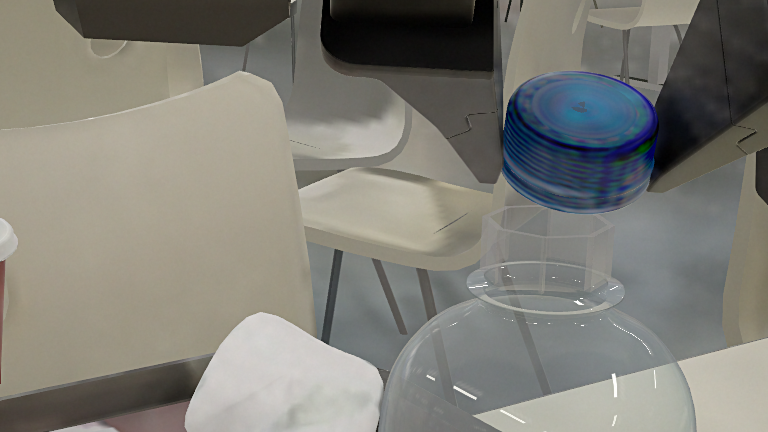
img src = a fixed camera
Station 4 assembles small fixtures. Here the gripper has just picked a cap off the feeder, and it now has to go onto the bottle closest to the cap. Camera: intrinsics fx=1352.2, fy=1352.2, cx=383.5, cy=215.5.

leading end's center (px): (573, 168)
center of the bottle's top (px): (548, 220)
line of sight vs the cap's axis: 54°
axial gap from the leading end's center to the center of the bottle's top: 9.4 mm
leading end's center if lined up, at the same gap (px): (550, 177)
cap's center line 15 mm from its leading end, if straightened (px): (578, 99)
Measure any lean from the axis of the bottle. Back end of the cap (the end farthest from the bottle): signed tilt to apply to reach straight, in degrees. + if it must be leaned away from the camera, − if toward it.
23°
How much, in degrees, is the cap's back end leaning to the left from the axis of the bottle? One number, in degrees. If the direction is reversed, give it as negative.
-4
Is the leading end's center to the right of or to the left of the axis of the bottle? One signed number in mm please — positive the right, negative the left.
4.7
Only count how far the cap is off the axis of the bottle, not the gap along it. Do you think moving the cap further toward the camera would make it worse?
No
